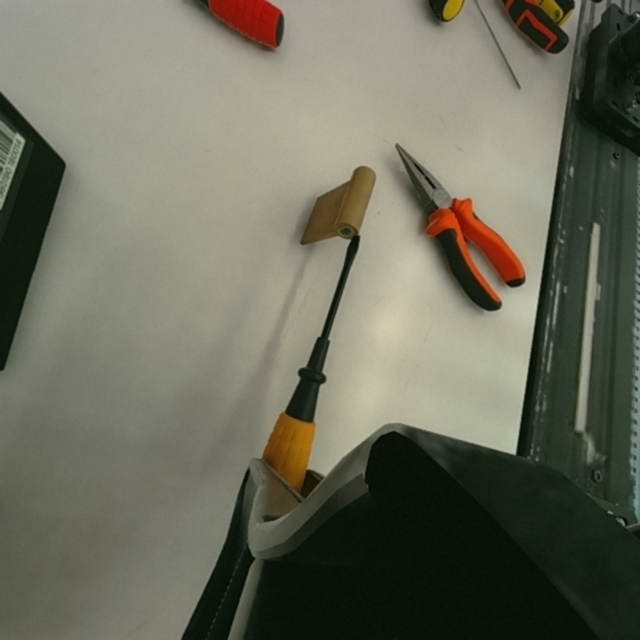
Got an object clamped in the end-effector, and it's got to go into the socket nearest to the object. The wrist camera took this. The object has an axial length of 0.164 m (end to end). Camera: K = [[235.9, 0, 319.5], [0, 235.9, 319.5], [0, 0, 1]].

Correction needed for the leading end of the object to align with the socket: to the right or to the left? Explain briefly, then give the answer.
Leading end at [356, 235], socket at [346, 231]
Gap along the axis ≈ 1.7 mm
Pushed straight in, it lands at [357, 233]
Its miss has a component of 11.6 px to the right
Scale that way ≈ 1.62 px/mm
Offset = 11.6 / 1.62 = 7.2 mm
Answer: Left

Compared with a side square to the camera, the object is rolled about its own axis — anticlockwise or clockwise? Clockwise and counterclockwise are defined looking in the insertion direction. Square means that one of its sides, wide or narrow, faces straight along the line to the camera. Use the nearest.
Anticlockwise

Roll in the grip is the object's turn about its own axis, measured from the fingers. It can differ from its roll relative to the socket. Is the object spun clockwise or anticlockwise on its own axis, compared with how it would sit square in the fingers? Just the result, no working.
Clockwise
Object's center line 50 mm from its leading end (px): [332, 310]
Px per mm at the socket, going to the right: 1.6
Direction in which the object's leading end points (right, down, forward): [0.31, -0.92, 0.24]
